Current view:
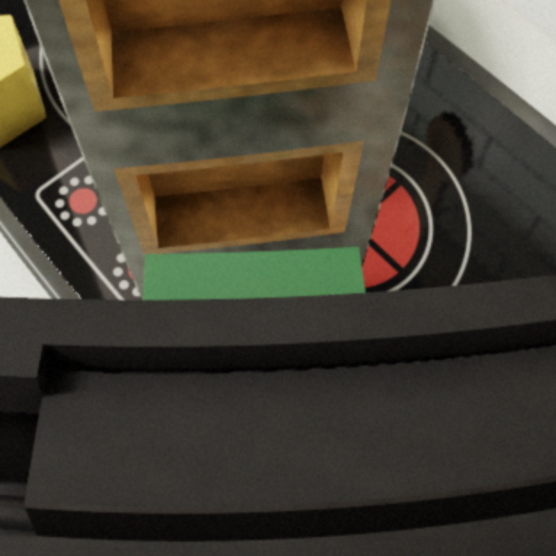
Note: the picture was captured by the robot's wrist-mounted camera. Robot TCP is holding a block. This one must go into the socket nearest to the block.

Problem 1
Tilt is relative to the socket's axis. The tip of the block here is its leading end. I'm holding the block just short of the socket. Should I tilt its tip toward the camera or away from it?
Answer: Toward the camera.
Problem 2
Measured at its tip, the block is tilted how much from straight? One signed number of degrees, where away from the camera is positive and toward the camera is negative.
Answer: +14°
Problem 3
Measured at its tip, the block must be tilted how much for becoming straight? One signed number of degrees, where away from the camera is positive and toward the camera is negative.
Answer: -14°
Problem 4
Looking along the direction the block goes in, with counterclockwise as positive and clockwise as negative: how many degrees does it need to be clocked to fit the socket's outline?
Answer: 2°
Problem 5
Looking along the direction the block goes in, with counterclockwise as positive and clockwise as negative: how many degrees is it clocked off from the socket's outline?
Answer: -2°
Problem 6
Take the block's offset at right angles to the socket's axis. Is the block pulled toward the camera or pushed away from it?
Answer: pulled
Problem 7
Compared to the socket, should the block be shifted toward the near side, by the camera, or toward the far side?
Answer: Toward the far side, 3.4 mm.
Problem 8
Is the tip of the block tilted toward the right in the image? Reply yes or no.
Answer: yes
